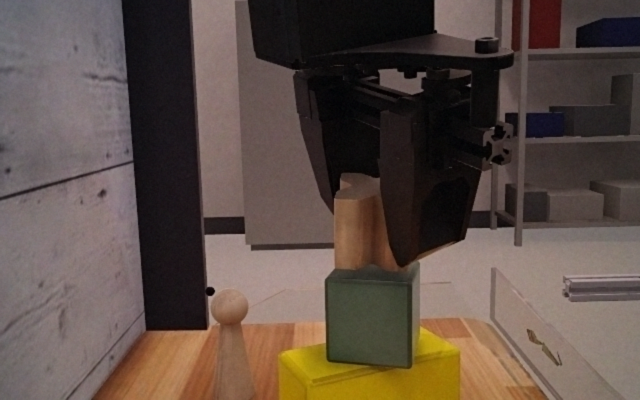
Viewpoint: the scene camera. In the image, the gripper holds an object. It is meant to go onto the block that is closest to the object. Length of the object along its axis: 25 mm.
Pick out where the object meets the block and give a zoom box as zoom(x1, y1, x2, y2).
zoom(280, 130, 460, 310)
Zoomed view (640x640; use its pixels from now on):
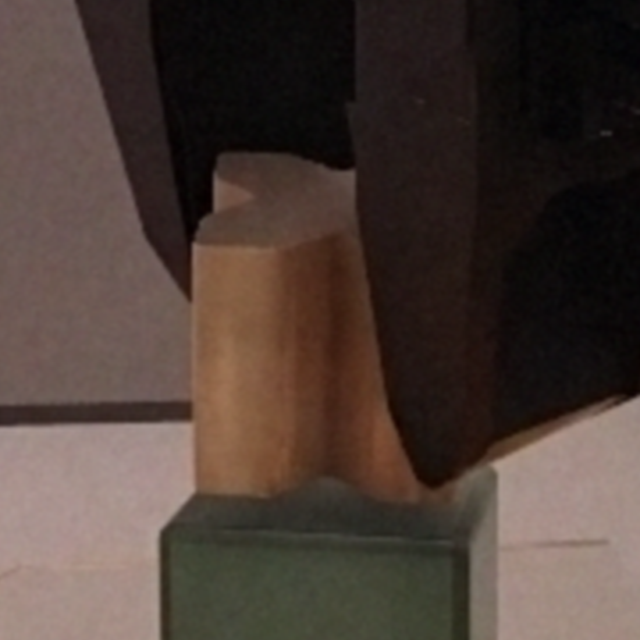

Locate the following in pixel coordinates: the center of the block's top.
[335, 491]

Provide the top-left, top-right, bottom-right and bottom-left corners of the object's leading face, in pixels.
[218, 377], [459, 388], [462, 509], [192, 494]

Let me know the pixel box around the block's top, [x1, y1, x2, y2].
[154, 447, 499, 543]

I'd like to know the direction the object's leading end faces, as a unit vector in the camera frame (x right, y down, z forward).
[0.02, 0.92, 0.39]

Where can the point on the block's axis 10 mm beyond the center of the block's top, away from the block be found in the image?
[334, 391]

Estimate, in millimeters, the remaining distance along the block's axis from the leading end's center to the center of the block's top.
5.3 mm

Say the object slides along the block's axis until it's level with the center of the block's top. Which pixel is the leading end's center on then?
[333, 491]

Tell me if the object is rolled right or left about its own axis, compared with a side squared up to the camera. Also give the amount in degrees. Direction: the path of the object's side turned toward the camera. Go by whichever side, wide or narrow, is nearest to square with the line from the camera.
left, 2°

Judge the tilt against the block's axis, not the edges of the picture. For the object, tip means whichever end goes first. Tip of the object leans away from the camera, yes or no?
Yes

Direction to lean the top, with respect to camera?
Away from the camera.

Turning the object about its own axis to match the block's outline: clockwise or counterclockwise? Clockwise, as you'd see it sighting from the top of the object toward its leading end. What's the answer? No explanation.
clockwise

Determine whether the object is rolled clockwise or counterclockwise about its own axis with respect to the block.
counterclockwise

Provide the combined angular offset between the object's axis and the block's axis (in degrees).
14°
